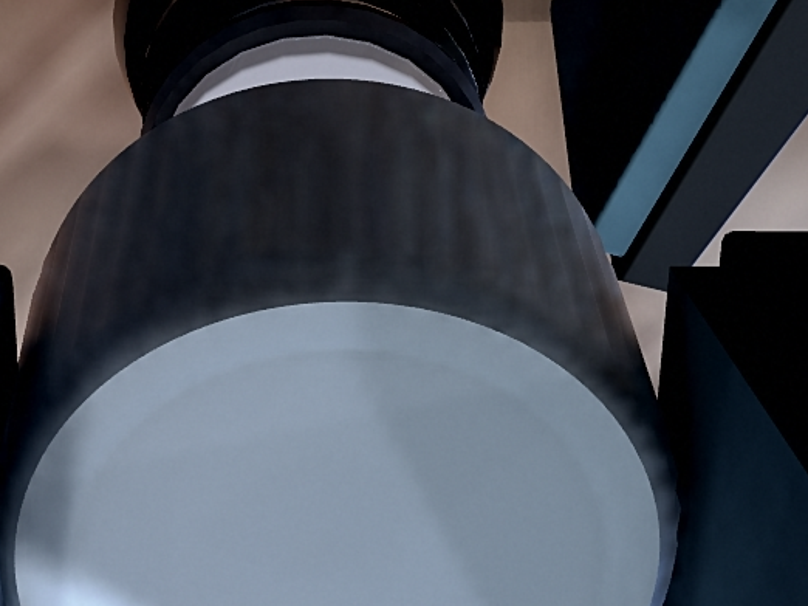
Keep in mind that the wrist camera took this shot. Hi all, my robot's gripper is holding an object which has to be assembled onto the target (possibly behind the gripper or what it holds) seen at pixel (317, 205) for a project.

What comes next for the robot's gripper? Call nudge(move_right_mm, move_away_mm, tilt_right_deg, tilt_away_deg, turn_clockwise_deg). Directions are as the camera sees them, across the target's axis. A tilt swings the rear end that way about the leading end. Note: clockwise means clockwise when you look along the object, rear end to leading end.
nudge(0.0, -1.6, 0, 1, 0)

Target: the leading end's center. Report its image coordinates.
(325,346)

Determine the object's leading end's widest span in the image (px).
587

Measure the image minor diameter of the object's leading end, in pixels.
493

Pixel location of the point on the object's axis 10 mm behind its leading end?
(332,478)

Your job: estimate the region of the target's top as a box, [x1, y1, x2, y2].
[153, 53, 481, 341]

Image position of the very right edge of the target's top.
(482,196)

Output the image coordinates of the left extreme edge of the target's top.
(152,213)

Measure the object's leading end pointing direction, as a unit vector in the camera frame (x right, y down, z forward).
[-0.02, -0.50, 0.86]

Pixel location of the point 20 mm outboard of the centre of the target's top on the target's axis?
(329,441)

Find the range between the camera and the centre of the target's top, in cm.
8.3 cm

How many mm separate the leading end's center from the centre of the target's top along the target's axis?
10.6 mm

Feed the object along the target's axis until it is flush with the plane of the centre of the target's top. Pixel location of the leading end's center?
(319,232)

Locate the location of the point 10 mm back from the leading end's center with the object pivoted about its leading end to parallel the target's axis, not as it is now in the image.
(332,482)
